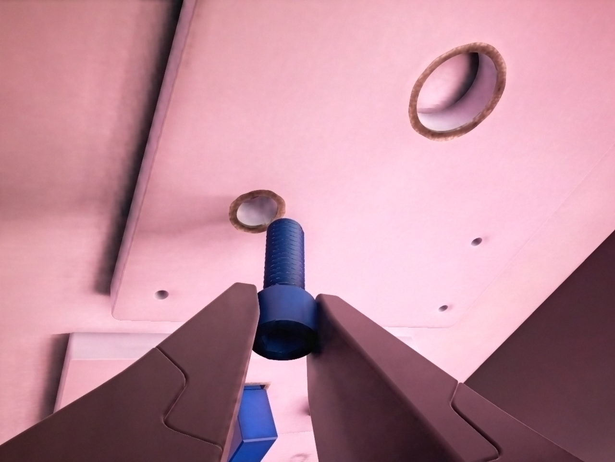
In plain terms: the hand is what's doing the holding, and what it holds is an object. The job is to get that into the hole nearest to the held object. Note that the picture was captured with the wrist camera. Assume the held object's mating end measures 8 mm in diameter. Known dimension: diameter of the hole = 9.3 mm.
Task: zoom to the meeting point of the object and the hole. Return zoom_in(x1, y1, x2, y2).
zoom_in(170, 110, 370, 310)
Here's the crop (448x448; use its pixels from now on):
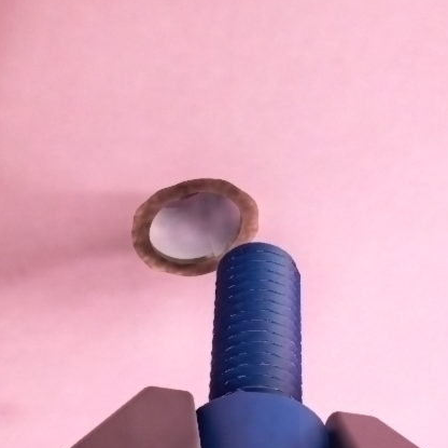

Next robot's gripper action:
Swing the object's rear end 15.0° to the right and 5.0° away from the viewer, pivoting on its leading end. Move the object 4.3 mm to the left and 1.2 mm toward the viewer. Then guide it straight in.

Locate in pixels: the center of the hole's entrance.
(196, 228)

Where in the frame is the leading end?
(258, 273)

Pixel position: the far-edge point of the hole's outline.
(207, 260)

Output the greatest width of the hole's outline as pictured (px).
95 px

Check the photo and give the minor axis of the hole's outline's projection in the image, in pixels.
69 px

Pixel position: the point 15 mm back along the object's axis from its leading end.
(255, 393)

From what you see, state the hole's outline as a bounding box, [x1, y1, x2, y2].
[149, 192, 241, 263]

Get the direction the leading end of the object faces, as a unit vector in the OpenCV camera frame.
[-0.02, -0.69, 0.73]

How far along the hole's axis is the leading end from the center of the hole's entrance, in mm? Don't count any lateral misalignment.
7.4 mm

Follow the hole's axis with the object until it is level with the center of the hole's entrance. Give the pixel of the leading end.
(239, 223)
